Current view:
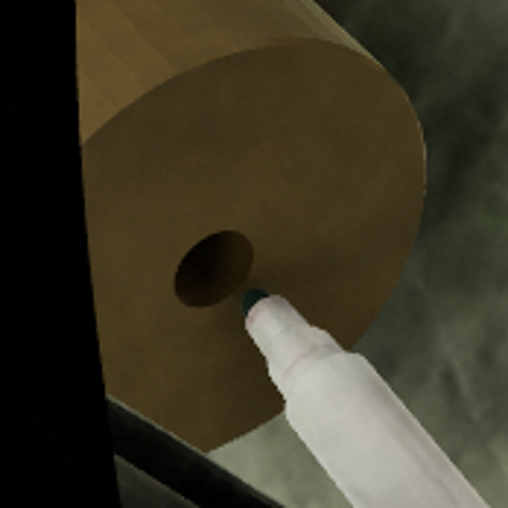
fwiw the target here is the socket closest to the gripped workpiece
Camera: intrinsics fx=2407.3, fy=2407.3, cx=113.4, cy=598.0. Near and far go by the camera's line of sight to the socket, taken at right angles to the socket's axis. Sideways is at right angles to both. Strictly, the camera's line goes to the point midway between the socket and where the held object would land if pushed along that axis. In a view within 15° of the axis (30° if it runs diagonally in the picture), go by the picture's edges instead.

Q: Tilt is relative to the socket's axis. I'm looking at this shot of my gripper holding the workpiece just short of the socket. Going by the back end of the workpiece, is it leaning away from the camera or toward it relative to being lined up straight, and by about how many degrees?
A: Toward the camera, 2°

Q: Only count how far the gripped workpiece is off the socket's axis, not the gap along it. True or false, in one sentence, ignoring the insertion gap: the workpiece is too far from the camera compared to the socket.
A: True, it is too far from the camera.

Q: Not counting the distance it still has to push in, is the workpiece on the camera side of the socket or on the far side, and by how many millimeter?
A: On the far side, 6 mm.

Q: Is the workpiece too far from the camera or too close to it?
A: Too far from the camera, by 6 mm.

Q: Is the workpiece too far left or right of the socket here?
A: right

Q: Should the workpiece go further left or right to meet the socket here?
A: left

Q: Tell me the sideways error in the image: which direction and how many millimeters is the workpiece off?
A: Right, 1 mm

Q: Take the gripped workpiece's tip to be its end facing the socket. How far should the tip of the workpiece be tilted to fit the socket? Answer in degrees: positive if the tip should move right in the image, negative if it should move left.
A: -2°

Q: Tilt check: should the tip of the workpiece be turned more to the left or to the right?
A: left
